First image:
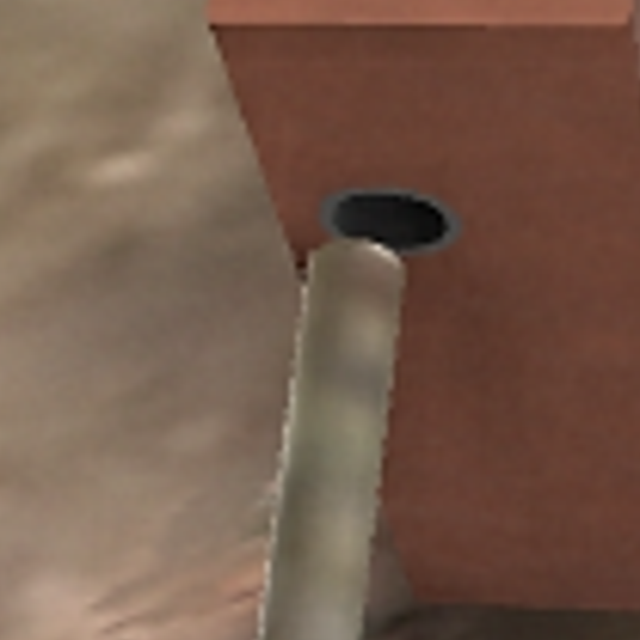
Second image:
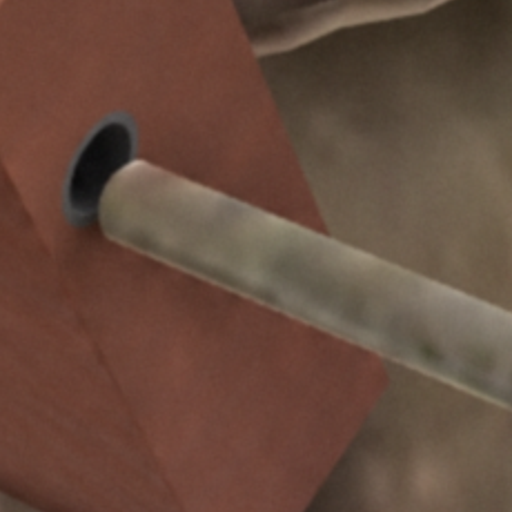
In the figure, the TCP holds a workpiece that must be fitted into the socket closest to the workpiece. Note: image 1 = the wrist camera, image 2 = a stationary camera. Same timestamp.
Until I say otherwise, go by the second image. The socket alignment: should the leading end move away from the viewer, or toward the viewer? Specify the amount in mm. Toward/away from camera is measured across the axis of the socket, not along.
Away, 1.0 mm

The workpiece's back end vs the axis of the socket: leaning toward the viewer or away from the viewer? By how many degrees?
Toward, 1°
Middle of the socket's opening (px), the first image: (389, 221)
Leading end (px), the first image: (358, 256)
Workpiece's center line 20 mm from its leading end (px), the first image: (310, 568)
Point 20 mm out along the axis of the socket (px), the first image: (346, 534)
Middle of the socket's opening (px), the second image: (100, 169)
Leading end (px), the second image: (117, 196)
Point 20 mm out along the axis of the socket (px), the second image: (349, 279)
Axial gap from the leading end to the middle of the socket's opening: 2.6 mm
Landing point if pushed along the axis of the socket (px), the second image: (86, 182)
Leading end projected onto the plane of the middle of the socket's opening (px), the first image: (363, 216)

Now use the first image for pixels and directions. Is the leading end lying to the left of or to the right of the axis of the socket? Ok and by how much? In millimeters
Left, 1.5 mm

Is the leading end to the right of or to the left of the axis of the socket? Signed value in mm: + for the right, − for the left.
-1.5
